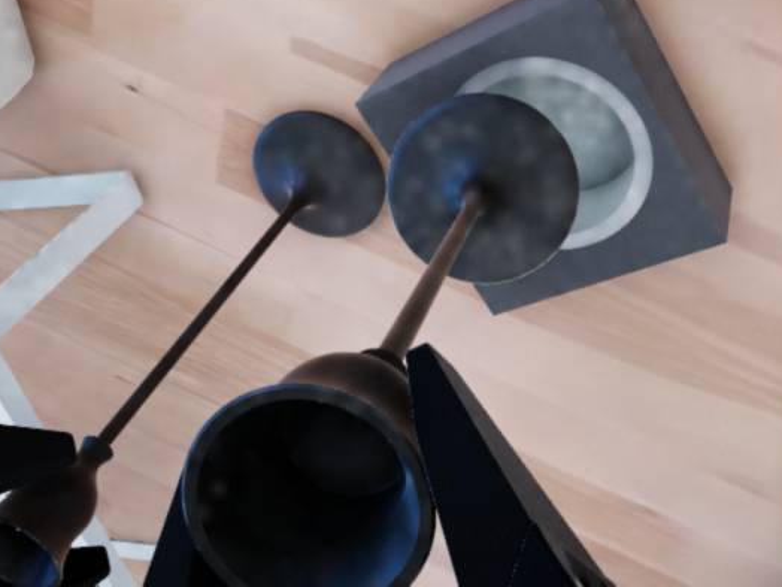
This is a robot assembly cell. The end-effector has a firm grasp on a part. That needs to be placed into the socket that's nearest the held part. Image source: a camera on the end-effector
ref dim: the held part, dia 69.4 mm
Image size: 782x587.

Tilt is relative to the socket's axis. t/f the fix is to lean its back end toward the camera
false

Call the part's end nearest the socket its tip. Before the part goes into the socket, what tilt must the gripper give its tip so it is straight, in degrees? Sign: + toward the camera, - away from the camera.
+22.8°

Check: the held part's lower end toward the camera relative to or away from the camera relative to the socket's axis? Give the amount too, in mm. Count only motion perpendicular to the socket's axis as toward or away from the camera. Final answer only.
0 mm
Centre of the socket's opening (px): (542, 159)
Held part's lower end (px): (482, 188)
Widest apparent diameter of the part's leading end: 192 px
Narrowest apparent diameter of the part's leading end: 187 px
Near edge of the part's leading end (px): (523, 101)
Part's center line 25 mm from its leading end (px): (475, 201)
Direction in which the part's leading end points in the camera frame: [0.14, -0.22, 0.97]
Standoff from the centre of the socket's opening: 37 mm
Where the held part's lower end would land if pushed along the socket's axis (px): (507, 141)
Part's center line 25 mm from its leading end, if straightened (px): (463, 225)
